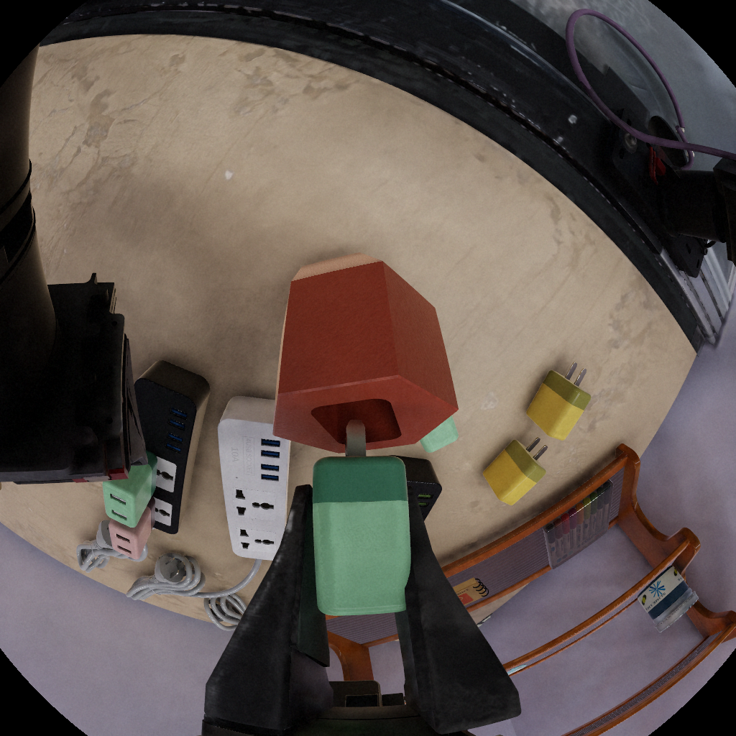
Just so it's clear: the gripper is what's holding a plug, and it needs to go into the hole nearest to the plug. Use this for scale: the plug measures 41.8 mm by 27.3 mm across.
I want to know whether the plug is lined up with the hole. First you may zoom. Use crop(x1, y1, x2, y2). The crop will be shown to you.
crop(110, 310, 460, 660)
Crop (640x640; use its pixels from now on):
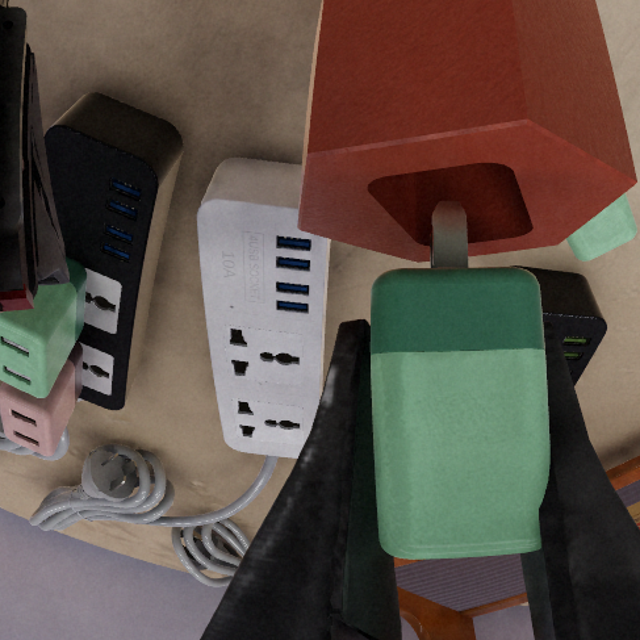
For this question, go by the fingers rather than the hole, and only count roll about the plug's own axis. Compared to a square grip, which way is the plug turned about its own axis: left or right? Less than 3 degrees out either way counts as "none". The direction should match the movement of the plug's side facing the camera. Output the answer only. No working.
Right
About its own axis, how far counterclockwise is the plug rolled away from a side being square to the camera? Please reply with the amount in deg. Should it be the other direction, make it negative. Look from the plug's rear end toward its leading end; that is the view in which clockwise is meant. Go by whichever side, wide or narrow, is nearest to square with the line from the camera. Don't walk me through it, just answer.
-4
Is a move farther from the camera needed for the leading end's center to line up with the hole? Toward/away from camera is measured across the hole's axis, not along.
Yes
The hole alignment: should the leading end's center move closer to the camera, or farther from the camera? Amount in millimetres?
6.6 mm farther
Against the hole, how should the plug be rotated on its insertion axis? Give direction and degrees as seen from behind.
Anticlockwise 18°
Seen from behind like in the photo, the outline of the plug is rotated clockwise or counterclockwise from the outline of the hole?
clockwise
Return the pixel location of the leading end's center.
(446, 213)
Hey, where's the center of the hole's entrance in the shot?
(458, 211)
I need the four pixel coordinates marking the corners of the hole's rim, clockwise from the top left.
(357, 180), (509, 158), (535, 234), (422, 249)
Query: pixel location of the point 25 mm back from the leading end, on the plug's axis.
(450, 339)
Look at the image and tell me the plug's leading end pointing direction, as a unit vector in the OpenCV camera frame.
[-0.05, -0.86, 0.52]
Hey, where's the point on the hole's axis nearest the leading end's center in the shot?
(459, 224)
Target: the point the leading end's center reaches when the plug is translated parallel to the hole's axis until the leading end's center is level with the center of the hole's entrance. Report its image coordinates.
(445, 200)
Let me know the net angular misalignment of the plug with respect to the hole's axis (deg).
1
